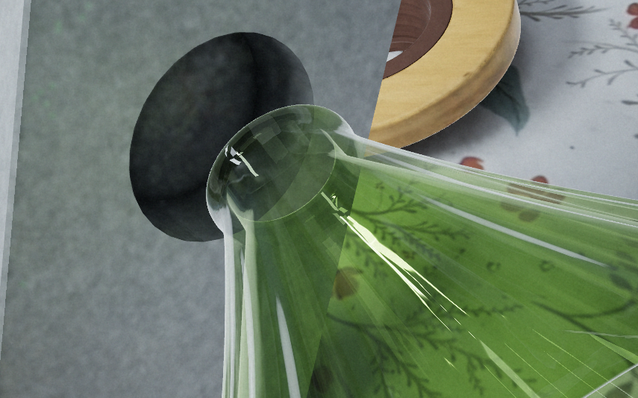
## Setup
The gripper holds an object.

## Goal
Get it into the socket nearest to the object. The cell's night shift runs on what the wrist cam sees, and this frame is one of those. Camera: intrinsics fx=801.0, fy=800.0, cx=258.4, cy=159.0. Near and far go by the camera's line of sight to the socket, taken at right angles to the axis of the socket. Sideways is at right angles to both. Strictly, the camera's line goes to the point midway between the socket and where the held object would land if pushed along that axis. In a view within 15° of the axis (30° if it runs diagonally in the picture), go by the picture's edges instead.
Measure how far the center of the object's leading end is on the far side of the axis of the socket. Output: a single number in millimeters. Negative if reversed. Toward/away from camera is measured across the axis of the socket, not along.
9.6

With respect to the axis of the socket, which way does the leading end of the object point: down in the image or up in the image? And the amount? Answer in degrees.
up, 15°

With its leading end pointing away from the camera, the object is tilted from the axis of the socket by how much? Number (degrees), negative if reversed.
2

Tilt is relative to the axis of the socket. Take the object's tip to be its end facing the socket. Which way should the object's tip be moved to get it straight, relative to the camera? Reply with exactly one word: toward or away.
toward
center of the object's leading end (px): (279, 170)
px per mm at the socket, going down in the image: 5.5
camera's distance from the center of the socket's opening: 14.6 cm
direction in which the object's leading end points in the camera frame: [-0.42, -0.57, 0.71]
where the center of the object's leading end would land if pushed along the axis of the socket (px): (261, 159)
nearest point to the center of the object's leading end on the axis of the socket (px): (246, 152)
